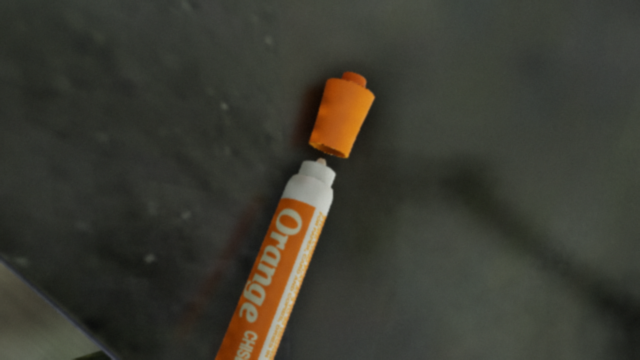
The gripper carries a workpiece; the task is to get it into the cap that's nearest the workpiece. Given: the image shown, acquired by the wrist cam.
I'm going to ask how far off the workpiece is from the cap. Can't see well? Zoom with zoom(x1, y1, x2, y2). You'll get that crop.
zoom(210, 100, 370, 260)
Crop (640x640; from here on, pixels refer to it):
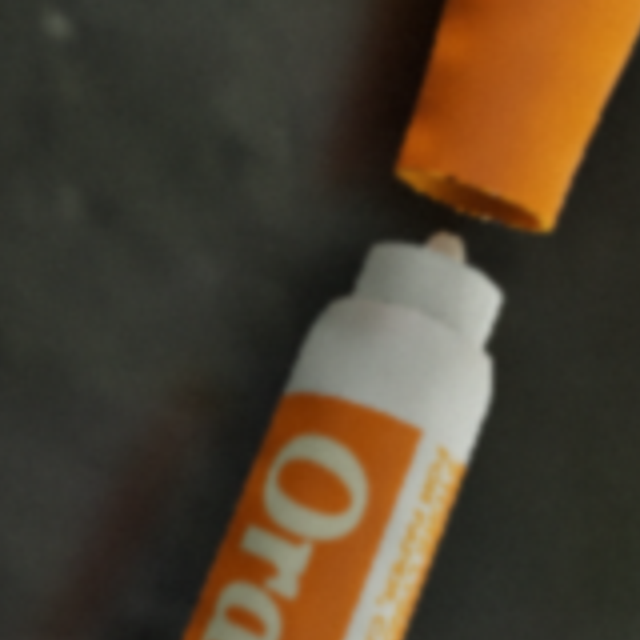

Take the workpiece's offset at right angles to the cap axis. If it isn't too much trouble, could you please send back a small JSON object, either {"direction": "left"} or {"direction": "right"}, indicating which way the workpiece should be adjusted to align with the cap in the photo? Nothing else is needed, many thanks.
{"direction": "right"}

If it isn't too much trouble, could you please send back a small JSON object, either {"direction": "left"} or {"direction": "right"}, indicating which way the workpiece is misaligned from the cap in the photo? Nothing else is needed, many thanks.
{"direction": "left"}

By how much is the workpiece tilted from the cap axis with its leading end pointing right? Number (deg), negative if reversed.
1

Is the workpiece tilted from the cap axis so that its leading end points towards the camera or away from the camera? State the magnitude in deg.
away, 12°

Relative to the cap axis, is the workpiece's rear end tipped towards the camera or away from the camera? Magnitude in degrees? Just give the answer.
towards, 12°
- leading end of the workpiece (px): (451, 235)
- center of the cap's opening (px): (472, 199)
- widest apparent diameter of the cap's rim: 151 px
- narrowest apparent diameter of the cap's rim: 25 px
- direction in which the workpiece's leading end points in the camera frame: [0.34, -0.89, 0.31]
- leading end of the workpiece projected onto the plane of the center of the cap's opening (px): (465, 195)
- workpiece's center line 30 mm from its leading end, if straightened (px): (333, 554)
